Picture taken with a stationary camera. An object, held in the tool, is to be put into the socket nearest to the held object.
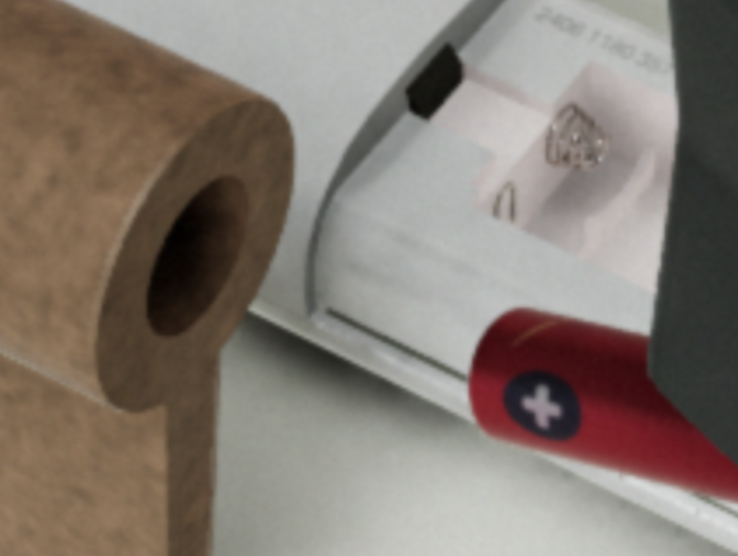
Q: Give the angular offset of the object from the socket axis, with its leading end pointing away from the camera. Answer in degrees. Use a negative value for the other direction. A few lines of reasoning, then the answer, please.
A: If it were straight, the object would be seen about 70° from end-on
It's seen about 52° from end-on
Its tail end leans 70 - 52 = 18° closer to the camera, so its leading end points farther from the camera
Answer: +18
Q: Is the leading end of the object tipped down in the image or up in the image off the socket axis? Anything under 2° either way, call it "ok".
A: Down
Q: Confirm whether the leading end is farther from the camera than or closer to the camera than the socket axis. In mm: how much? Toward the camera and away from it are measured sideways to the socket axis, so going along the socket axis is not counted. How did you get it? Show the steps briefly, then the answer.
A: Leading end at [496, 370], socket at [198, 256]
Gap along the axis ≈ 29.4 mm
Pushed straight in, it lands at [170, 211]
Its miss has a component of 45.0 px closer to the camera
Scale that way ≈ 5.5 px/mm
Offset = 45.0 / 5.5 = 8.2 mm
Answer: Closer, 8.2 mm
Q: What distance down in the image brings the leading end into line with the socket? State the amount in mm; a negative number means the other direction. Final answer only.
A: +2.2
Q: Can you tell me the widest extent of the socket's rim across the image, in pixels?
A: 176 px
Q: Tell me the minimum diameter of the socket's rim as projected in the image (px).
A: 74 px
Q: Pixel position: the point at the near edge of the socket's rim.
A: [163, 240]
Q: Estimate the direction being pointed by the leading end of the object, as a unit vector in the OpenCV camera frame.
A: [-0.79, -0.17, 0.59]
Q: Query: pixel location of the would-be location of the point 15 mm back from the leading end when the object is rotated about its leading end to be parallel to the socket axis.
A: [671, 456]
